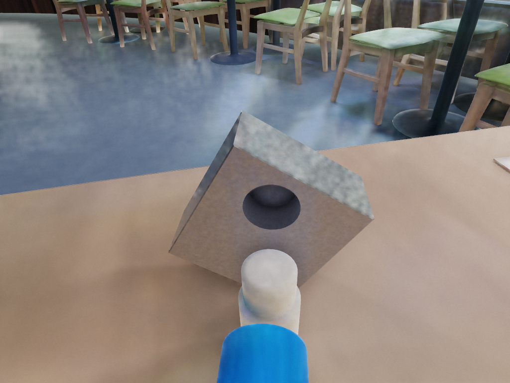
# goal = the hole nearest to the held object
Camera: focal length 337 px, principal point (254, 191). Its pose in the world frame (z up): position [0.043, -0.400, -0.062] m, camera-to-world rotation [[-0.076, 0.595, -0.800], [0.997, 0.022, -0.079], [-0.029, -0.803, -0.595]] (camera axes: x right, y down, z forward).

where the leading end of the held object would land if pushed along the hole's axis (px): (272, 211)
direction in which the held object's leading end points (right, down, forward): [0.07, -0.54, 0.84]
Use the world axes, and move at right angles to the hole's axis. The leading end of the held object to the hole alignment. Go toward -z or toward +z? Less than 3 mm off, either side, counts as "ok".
ok
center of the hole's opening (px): (271, 208)
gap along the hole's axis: 62.8 mm
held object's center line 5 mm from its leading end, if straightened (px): (263, 367)
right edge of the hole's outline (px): (300, 210)
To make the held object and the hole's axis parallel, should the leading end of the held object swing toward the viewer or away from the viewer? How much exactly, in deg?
toward, 4°
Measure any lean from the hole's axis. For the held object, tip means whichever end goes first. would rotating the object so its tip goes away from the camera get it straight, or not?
no
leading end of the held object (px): (264, 350)
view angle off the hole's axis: 39°
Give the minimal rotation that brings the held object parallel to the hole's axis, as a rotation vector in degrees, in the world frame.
[0, 4, -1]
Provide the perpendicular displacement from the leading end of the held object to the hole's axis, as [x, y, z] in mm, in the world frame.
[0.0, -0.3, 1.8]
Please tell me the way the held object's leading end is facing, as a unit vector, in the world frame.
[-1.00, -0.01, -0.07]
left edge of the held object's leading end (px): (222, 347)
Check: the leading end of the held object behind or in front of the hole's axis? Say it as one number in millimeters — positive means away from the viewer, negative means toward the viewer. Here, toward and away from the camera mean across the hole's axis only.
1.8
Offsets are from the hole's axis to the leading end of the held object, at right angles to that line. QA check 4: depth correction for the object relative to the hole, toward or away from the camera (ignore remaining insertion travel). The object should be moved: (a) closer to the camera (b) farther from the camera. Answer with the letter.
a
